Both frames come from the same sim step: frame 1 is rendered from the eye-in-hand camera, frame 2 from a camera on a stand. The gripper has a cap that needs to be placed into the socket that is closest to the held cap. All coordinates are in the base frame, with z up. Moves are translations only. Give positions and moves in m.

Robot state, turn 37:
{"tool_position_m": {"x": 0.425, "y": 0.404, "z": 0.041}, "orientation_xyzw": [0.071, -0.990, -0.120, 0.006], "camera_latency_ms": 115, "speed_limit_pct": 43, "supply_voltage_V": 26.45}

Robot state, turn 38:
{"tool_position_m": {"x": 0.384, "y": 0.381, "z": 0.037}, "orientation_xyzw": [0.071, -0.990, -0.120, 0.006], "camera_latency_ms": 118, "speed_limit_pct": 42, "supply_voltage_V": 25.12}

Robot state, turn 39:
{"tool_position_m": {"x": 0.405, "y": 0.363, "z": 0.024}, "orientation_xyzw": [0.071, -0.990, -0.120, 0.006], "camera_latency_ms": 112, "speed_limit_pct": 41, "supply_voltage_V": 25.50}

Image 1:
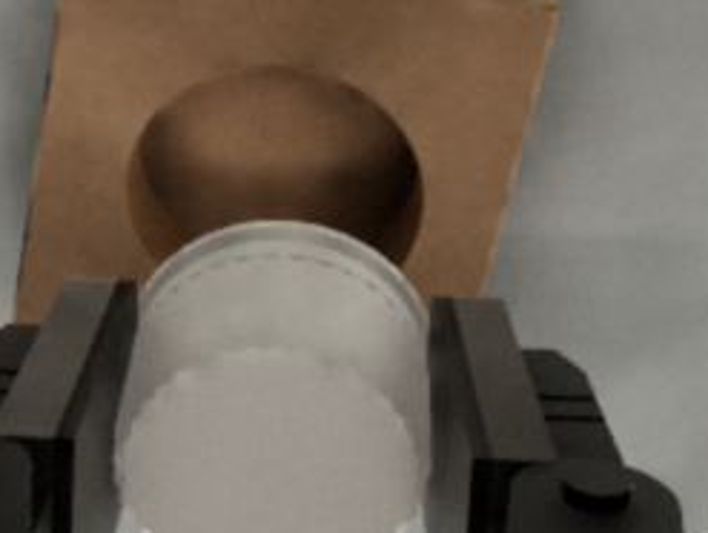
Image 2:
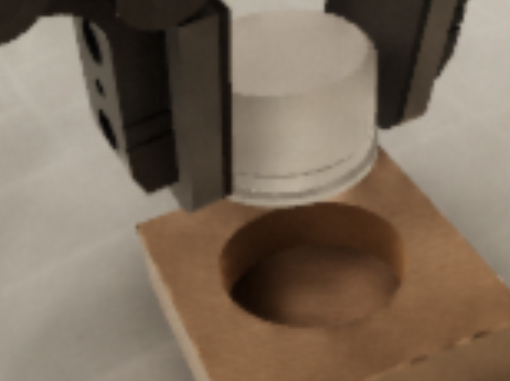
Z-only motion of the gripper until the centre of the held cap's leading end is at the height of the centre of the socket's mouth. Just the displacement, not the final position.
{"x": 0.000, "y": 0.000, "z": -0.024}

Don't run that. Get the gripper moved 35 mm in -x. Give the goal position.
{"x": 0.370, "y": 0.363, "z": 0.024}
